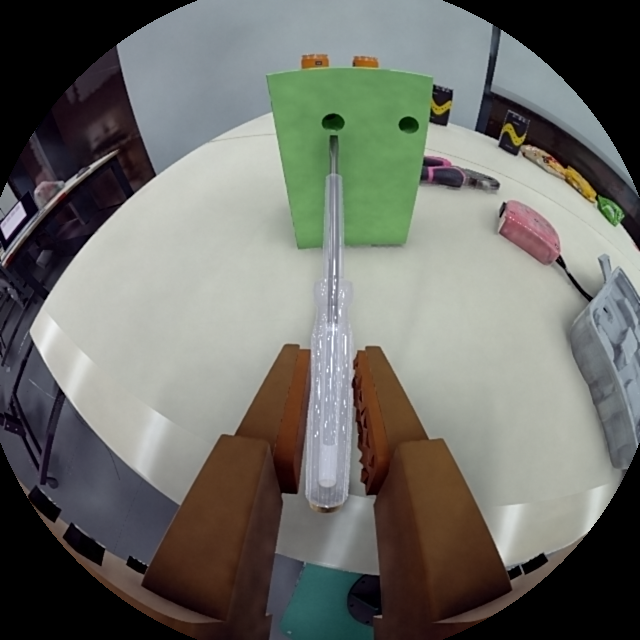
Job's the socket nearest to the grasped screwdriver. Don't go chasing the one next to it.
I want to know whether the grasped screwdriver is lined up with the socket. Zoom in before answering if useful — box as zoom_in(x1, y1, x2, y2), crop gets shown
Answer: zoom_in(270, 100, 370, 200)
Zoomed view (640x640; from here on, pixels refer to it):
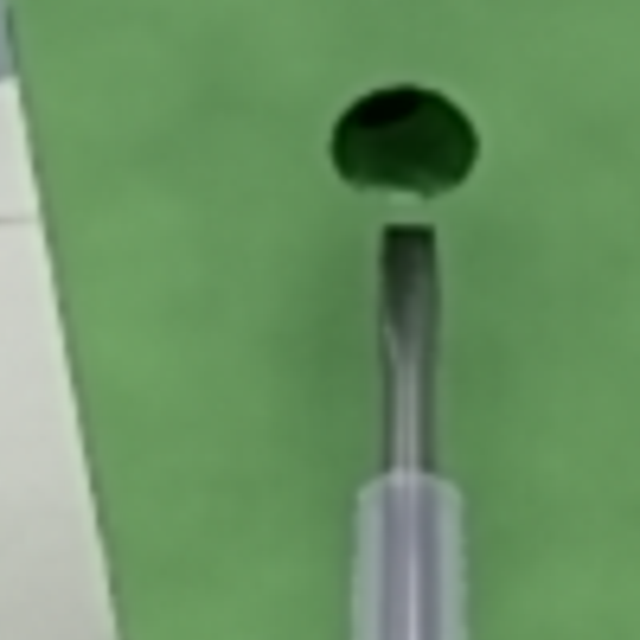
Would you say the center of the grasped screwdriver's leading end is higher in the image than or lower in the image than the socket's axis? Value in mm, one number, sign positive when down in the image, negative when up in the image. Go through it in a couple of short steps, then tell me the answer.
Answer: Leading end at (408, 226), socket at (404, 147)
Gap along the axis ≈ 1.7 mm
Pushed straight in, it lands at (405, 220)
Its miss has a component of 73.4 px down in the image
Scale that way ≈ 14.58 px/mm
Offset = 73.4 / 14.58 = 5.0 mm
Answer: 5.0
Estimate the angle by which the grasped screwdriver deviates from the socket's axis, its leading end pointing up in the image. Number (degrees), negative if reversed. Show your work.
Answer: Leading end at (408, 226)
20 mm back along its center line: (409, 458)
If it were straight, that would be at (444, 316)
The difference has a component of 156.2 px down in the image
At about 16.99 px/mm, that's 156.2 / 16.99 = 9.2 mm
Its tail end leans asin(9.2 / 20) = 27° that way, so its leading end points up in the image
Answer: 27
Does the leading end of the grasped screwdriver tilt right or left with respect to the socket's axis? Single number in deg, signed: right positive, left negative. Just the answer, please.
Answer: 4
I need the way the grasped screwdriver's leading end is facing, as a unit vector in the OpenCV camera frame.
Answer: [0.02, -1.00, 0.07]
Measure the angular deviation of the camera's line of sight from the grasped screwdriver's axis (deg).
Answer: 41°
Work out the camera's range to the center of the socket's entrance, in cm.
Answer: 10.1 cm
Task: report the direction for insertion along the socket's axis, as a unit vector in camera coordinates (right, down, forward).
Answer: [-0.04, -0.85, 0.52]
